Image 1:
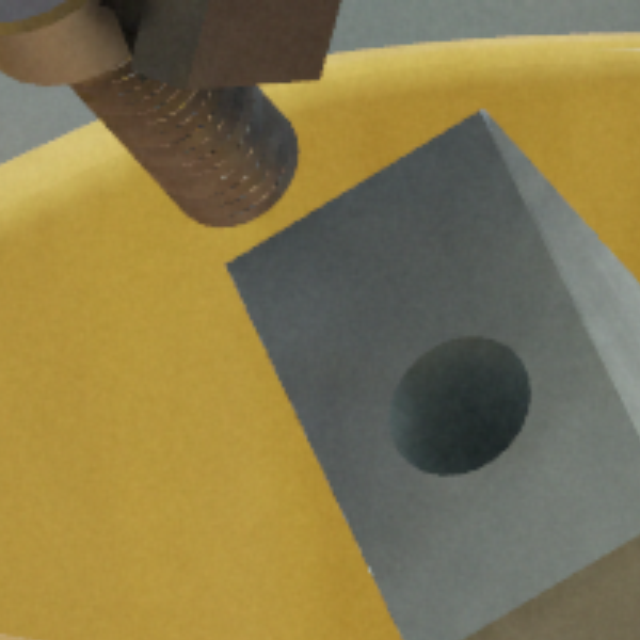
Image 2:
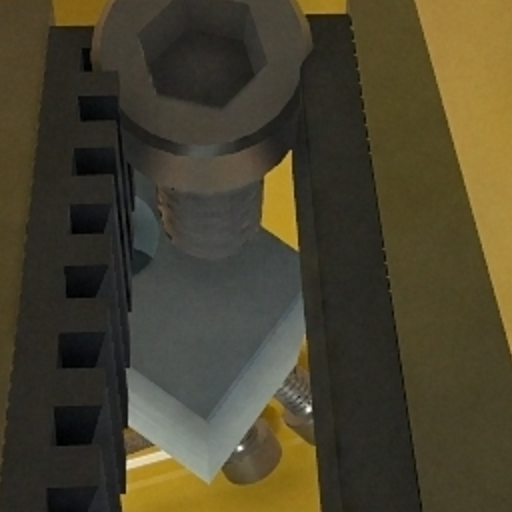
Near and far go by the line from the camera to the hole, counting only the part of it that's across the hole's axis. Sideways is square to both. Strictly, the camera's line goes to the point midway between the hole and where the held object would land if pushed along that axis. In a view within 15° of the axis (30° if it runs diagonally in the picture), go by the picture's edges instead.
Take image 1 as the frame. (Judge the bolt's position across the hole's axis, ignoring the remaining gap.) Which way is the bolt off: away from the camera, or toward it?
away
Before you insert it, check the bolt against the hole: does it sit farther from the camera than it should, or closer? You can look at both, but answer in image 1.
Farther
